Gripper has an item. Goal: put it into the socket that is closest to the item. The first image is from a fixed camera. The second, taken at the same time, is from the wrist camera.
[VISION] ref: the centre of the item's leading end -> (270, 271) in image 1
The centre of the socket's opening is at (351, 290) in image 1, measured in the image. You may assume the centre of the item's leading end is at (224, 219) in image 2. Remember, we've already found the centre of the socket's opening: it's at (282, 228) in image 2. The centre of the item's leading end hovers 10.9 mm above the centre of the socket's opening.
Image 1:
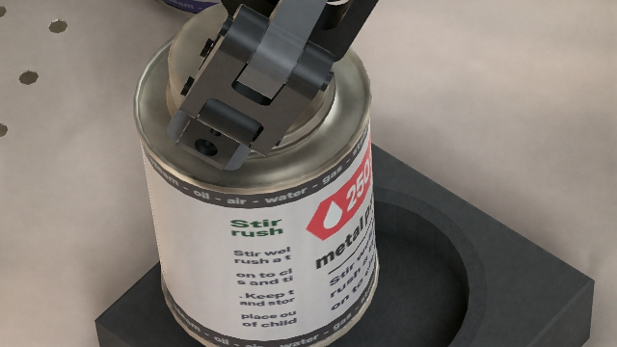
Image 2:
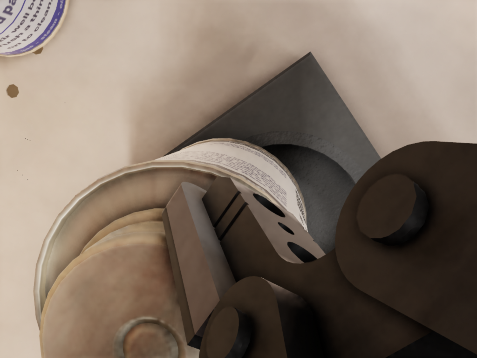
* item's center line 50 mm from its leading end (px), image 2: (199, 262)
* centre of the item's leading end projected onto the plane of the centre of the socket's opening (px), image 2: (227, 213)
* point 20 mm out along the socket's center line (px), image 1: (349, 250)

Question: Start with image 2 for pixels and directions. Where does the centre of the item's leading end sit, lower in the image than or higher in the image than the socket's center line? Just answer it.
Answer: higher

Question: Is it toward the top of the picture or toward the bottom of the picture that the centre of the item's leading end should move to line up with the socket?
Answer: down
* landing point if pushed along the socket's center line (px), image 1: (272, 293)
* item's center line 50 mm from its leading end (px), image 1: (259, 165)

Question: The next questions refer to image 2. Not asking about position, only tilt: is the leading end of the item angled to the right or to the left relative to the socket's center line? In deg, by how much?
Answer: right, 0.4°
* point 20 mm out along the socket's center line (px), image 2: (282, 242)
